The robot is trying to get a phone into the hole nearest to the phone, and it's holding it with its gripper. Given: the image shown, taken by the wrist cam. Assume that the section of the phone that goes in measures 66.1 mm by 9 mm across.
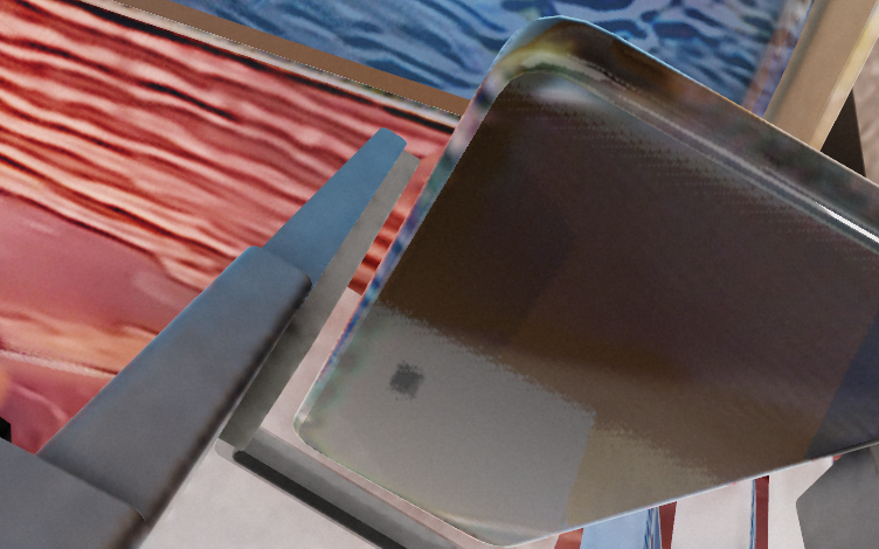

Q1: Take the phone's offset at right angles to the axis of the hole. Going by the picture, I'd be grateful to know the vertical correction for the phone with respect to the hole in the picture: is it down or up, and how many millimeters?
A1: Down, 1.2 mm
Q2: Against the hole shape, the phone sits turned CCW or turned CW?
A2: CCW
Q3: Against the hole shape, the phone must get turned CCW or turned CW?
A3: CW
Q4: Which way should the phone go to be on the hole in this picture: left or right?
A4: left
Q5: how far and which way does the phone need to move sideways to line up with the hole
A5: 7.8 mm left
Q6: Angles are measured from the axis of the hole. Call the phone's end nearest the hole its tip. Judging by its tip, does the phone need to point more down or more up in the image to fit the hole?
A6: down
